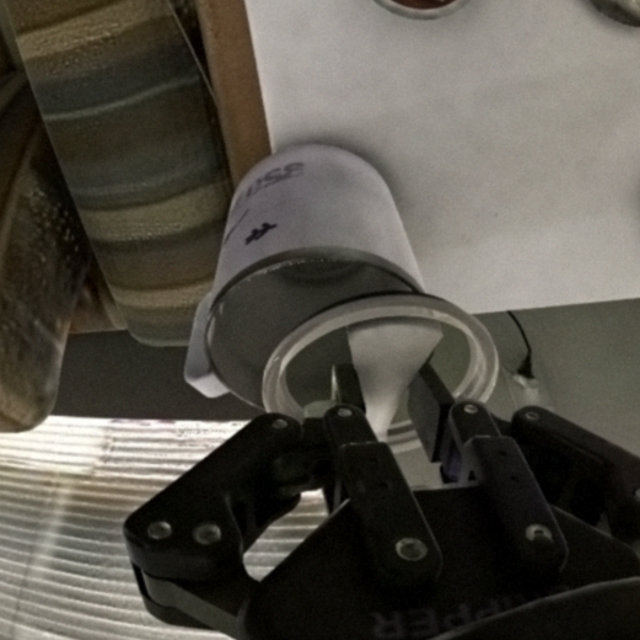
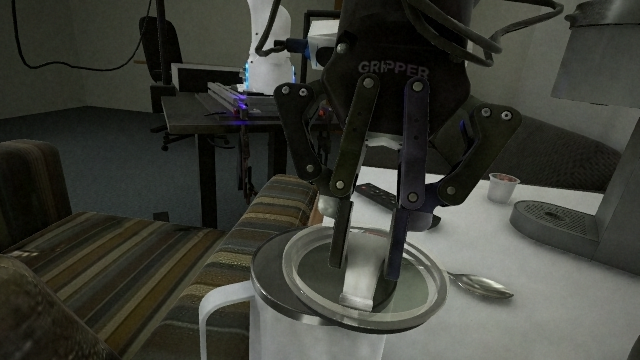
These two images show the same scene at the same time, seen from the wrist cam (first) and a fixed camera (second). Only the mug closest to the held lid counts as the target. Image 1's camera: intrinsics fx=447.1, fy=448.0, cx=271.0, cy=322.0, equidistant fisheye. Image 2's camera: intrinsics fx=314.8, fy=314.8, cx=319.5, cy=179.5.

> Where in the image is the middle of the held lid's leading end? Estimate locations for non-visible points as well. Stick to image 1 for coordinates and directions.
(379, 373)
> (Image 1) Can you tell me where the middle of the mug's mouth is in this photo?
(321, 353)
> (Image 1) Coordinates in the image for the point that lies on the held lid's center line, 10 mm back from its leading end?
(382, 394)
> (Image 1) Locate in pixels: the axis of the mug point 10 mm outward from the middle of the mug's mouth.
(322, 374)
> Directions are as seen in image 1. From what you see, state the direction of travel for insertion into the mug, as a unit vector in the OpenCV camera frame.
[0.04, -0.70, 0.71]
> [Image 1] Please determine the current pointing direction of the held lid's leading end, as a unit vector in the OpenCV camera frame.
[0.03, -0.69, 0.73]
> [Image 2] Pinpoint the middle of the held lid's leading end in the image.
(361, 275)
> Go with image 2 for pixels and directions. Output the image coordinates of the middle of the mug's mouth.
(324, 261)
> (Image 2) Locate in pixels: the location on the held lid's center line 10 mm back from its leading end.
(364, 260)
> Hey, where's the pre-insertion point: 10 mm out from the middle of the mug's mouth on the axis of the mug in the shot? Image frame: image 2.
(326, 247)
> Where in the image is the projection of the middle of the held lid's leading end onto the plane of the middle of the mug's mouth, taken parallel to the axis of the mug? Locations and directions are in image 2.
(361, 279)
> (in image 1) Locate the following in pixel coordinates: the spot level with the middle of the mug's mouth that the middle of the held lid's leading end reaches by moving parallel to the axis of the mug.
(378, 368)
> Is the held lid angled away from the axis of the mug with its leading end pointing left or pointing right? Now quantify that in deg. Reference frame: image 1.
0°
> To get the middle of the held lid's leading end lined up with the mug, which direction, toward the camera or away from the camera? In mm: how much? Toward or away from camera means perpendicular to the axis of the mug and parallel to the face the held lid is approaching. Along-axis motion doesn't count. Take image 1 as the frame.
toward, 13 mm
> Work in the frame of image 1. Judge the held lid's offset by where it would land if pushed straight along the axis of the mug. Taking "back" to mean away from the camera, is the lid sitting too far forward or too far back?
too far back
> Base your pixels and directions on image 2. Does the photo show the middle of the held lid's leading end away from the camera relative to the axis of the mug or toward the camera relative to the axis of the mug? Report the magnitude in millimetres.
toward, 11 mm
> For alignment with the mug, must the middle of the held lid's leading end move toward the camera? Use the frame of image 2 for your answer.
no
